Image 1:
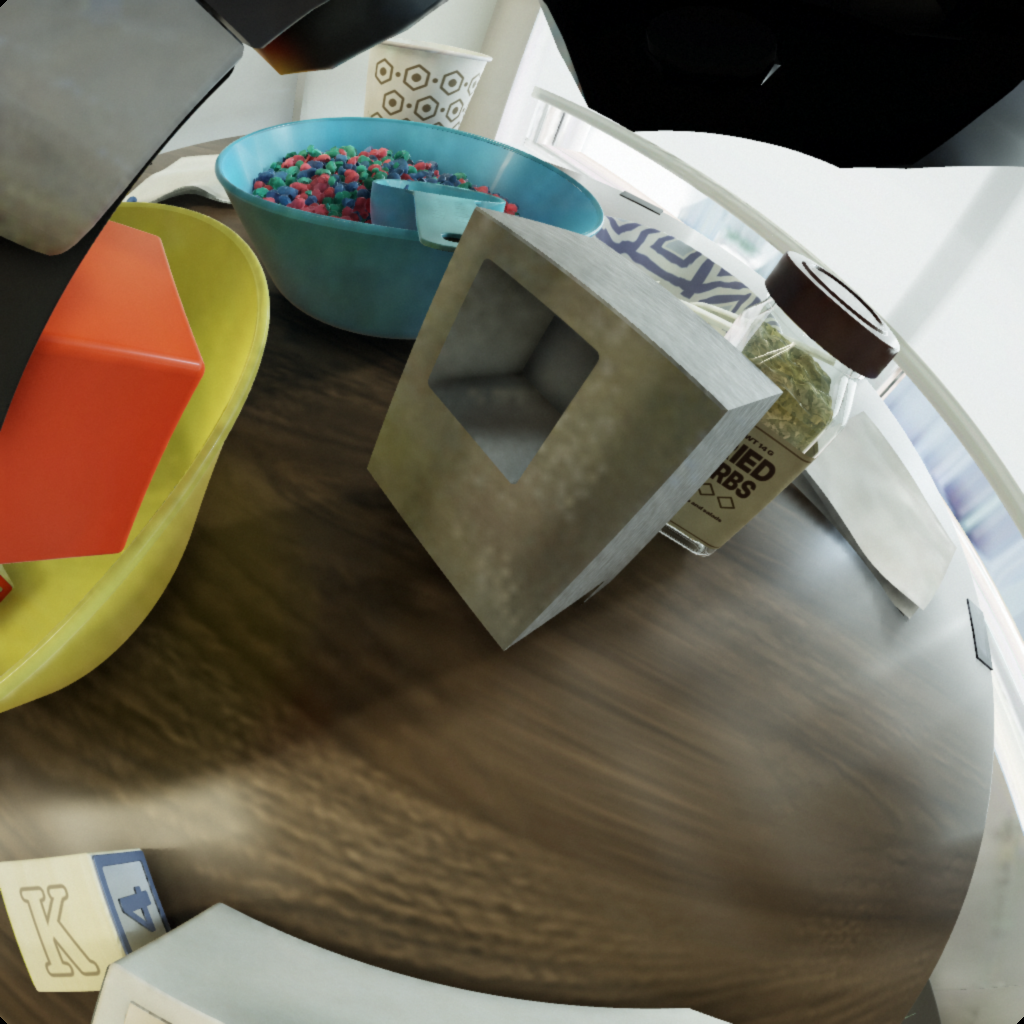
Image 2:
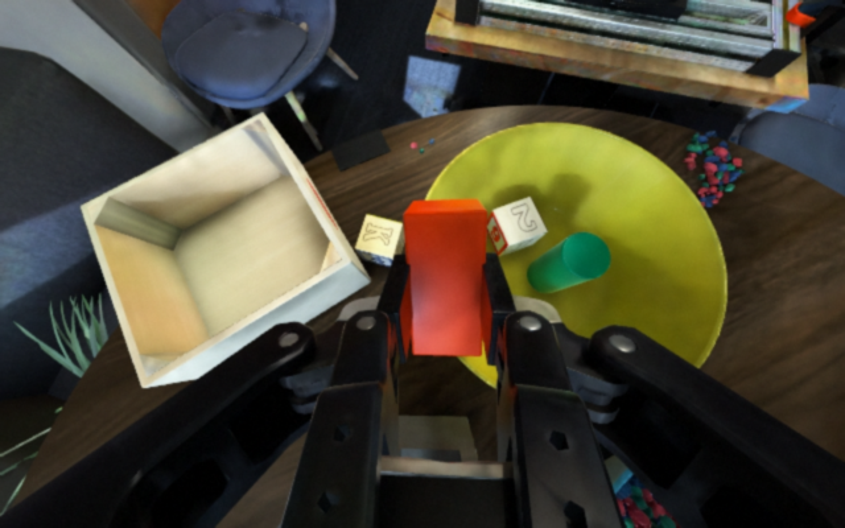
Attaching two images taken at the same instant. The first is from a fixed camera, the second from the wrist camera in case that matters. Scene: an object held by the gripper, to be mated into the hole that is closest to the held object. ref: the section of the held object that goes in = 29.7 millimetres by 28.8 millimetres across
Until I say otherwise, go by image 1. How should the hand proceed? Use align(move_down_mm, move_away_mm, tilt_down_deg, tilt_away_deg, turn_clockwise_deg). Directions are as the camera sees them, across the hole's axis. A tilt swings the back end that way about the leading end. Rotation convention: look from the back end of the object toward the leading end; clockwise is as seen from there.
align(5.0, -5.7, 16, 17, -4)
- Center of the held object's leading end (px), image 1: (132, 389)
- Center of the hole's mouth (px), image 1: (499, 370)
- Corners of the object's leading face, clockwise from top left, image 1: (163, 235), (213, 367), (125, 556), (87, 403)
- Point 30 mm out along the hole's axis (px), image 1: (356, 388)
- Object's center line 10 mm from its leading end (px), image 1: (61, 380)
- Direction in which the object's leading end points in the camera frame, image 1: [0.40, -0.03, 0.91]
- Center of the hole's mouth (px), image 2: (429, 470)
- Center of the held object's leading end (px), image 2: (446, 335)
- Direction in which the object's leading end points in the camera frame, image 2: [0.04, 0.93, 0.35]
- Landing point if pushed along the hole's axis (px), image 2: (446, 470)
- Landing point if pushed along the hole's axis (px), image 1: (475, 345)
